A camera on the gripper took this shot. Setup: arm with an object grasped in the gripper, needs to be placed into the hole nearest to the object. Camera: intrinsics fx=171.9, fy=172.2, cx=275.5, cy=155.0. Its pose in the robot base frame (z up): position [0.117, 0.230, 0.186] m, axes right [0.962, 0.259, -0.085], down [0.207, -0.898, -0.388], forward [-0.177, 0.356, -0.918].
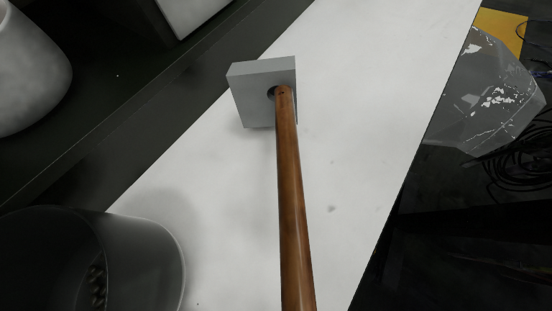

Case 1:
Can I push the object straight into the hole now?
No. Tilt the object's back end 3° left, pivoting on its leading end. Move the object 4.6 mm left and 5.9 mm away from the camera. Then slide it straight in.
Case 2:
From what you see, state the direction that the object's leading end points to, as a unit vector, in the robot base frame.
[-0.28, 0.91, -0.30]
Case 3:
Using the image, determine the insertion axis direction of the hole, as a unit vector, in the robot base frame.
[-0.22, 0.93, -0.30]
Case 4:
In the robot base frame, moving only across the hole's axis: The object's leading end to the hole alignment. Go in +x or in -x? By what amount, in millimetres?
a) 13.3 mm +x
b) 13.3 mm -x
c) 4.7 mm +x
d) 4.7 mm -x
d
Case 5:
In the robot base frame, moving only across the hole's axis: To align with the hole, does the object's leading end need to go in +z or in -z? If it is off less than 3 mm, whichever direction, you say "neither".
-z
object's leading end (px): (283, 90)
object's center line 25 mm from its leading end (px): (284, 105)
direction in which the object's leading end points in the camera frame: [-0.01, -0.76, 0.65]
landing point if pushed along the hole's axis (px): (283, 88)
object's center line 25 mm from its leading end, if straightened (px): (282, 105)
